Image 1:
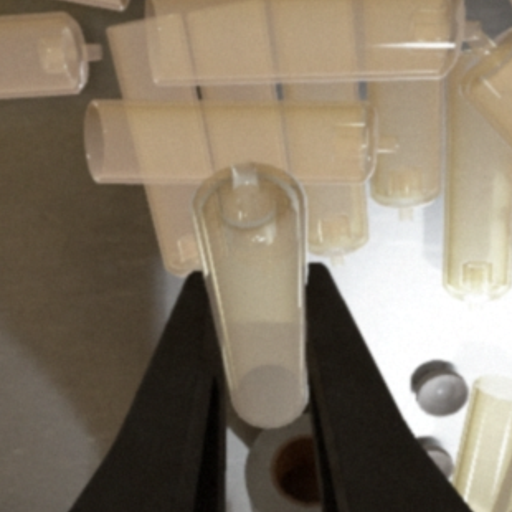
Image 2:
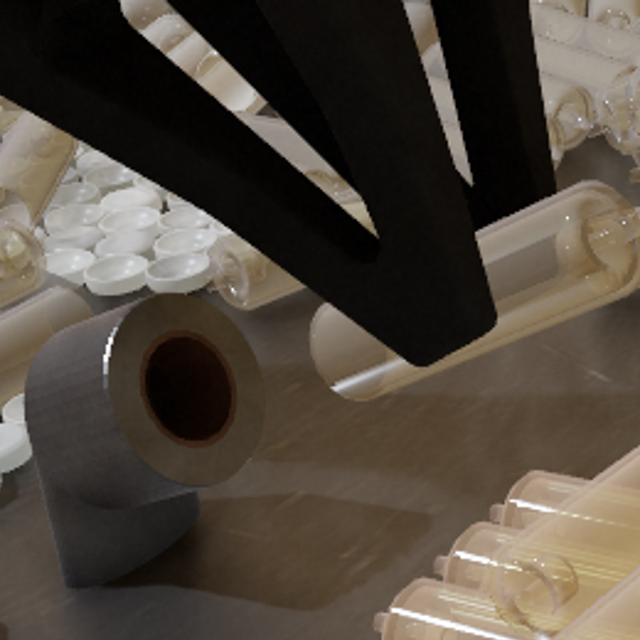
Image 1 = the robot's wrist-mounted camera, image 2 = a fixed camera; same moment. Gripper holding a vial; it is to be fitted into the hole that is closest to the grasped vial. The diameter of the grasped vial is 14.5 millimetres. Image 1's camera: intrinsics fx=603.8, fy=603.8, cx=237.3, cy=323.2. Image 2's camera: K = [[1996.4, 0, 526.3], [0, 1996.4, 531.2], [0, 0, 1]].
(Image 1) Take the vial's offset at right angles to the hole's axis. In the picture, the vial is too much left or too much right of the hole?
Too much left
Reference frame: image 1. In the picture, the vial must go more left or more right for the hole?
More right
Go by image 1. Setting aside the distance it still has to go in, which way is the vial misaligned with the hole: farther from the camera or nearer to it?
Farther
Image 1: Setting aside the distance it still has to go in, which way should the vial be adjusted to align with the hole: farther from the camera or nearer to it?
Nearer
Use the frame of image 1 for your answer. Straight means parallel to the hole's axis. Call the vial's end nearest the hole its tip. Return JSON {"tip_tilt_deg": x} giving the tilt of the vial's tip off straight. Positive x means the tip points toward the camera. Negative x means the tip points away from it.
{"tip_tilt_deg": -4.2}
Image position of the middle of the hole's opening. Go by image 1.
(309, 469)
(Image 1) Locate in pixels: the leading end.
(269, 393)
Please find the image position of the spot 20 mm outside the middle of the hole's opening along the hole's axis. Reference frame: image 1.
(308, 422)
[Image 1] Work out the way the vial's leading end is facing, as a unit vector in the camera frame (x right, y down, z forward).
[0.10, 0.57, 0.81]
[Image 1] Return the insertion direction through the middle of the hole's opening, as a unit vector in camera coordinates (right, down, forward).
[0.10, 0.63, 0.77]
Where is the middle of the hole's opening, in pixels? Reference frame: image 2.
(189, 388)
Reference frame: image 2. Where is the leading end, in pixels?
(349, 350)
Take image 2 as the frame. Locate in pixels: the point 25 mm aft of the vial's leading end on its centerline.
(474, 296)
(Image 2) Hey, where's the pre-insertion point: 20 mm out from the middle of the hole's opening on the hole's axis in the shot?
(280, 359)
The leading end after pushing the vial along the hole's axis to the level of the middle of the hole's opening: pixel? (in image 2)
(230, 388)
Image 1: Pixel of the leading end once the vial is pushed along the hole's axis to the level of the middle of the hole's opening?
(277, 457)
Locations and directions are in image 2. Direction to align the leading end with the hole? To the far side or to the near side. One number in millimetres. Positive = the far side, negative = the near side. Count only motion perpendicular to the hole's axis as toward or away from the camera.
-7
